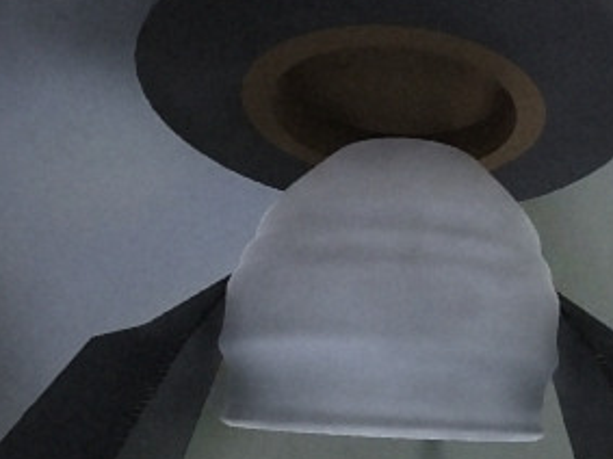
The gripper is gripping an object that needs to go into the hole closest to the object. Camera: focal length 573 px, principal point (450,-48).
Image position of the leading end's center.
(406,162)
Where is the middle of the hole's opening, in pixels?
(394,118)
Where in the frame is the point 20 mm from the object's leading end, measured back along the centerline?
(398,265)
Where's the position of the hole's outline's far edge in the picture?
(390,171)
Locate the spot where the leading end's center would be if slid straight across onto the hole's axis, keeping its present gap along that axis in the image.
(389,159)
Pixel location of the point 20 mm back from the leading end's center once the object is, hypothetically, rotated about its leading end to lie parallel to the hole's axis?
(397,262)
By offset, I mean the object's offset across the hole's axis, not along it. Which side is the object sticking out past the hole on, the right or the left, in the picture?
right
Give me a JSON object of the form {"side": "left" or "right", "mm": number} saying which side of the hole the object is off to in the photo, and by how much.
{"side": "right", "mm": 4}
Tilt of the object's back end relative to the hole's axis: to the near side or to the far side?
Far side
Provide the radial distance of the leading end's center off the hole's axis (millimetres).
4
